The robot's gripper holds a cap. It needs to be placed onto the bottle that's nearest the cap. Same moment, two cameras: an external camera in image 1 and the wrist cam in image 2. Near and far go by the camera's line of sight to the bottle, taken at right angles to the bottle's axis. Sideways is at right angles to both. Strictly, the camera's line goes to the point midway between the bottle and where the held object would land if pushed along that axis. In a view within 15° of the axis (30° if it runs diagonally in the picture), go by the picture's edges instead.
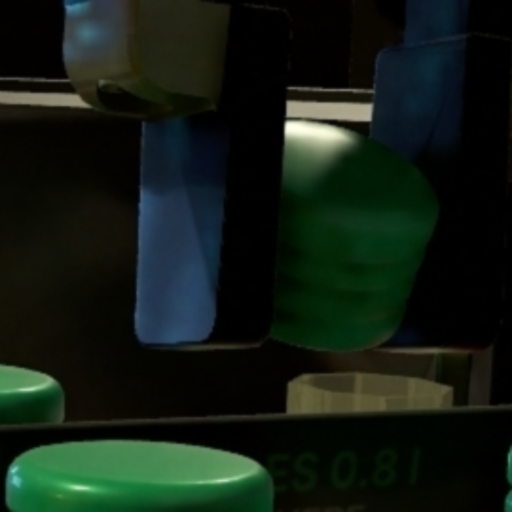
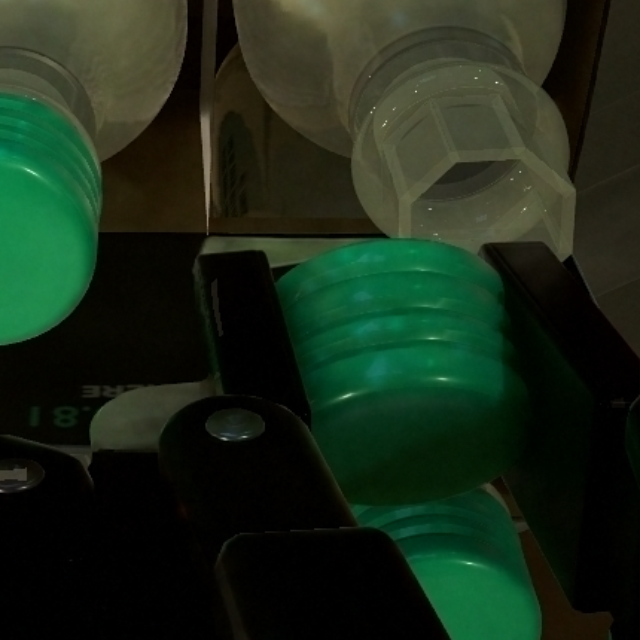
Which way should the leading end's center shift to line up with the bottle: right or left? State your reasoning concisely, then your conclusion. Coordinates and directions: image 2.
Leading end at (379, 304), bottle at (485, 226)
Gap along the axis ≈ 11.4 mm
Pushed straight on, it lands at (366, 250)
Its miss has a component of 121.0 px left
Scale that way ≈ 9.24 px/mm
Offset = 121.0 / 9.24 = 13.1 mm
Final answer: Right

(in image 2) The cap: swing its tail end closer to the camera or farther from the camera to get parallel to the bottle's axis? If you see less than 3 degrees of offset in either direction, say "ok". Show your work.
Leading end at (379, 304)
10 mm back along its center line: (393, 387)
If it were straight, that would be at (392, 357)
The difference has a component of 35.1 px farther from the camera
At about 8.39 px/mm, that's 35.1 / 8.39 = 4.2 mm
Its tail end leans asin(4.2 / 10) = 25° that way, so its leading end points closer to the camera
Final answer: Closer
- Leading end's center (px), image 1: (294, 296)
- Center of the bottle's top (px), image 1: (371, 385)
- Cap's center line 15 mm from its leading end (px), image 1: (331, 186)
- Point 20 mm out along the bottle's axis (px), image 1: (380, 221)
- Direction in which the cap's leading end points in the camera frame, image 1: [-0.27, 0.82, 0.50]
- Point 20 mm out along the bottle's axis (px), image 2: (524, 324)
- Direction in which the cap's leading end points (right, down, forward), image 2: [0.00, -0.78, 0.62]
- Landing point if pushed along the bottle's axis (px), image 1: (289, 391)

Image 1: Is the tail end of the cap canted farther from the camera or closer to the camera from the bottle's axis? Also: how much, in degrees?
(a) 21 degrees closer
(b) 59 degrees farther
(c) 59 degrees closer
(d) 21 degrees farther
a

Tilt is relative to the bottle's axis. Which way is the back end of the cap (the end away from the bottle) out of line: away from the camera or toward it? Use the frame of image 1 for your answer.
Toward it
